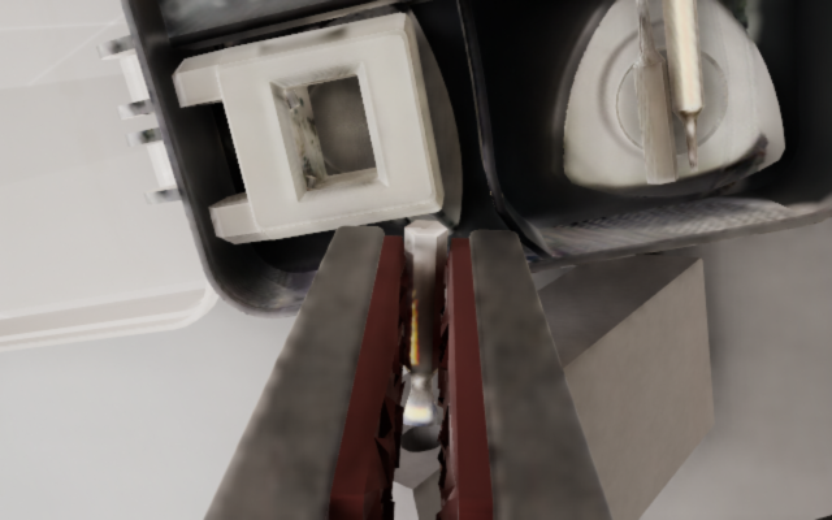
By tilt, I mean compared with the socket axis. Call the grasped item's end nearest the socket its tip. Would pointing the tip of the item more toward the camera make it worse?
No
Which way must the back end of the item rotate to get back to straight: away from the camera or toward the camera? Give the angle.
Away from the camera, 14°
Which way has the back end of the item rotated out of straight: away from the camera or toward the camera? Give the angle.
Toward the camera, 14°
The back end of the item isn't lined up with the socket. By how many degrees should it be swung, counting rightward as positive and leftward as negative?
-10°
